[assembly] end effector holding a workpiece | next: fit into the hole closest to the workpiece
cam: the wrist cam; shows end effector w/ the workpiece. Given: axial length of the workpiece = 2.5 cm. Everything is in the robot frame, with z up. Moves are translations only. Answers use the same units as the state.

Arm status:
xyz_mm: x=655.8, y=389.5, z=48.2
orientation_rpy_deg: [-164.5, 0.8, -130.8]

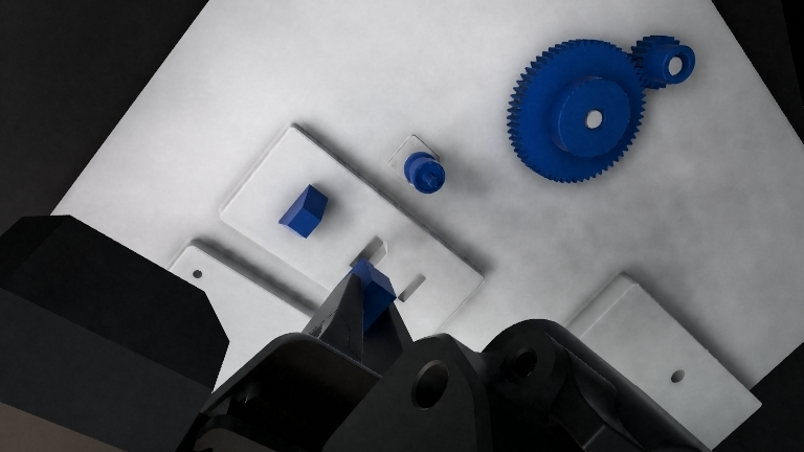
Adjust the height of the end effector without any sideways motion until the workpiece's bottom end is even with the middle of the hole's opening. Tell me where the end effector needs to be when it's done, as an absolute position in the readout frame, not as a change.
x=655.8, y=389.5, z=28.7
